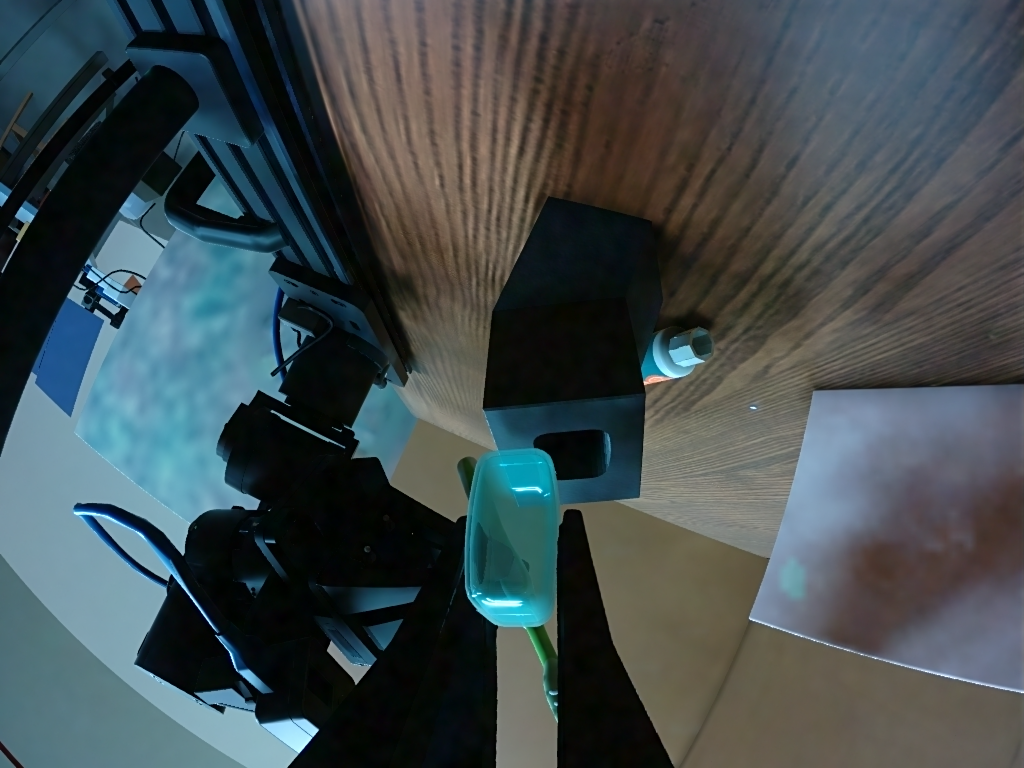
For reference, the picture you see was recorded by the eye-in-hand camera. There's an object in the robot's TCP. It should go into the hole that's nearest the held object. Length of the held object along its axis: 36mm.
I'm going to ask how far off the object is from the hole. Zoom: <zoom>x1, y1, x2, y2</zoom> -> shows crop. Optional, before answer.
<zoom>340, 230, 760, 650</zoom>
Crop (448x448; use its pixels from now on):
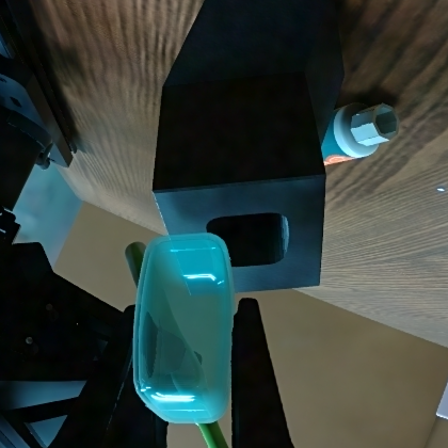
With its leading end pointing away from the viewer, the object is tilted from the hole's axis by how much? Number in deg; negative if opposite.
1
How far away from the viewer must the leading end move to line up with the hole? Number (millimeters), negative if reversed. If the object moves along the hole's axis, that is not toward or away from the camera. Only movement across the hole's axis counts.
11.4
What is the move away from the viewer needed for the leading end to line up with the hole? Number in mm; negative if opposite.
11.4
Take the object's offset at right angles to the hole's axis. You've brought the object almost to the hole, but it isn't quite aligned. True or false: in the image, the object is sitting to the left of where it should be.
True
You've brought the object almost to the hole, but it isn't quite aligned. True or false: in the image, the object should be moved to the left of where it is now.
False
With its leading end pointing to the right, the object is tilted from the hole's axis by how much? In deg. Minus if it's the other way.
1
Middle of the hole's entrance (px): (249, 242)
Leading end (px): (192, 256)
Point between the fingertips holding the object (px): (194, 315)
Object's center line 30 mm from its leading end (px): (186, 384)
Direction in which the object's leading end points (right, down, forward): [0.05, -0.72, 0.69]
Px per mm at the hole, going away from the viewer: 2.2
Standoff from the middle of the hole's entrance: 11.0 mm
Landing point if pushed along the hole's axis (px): (193, 216)
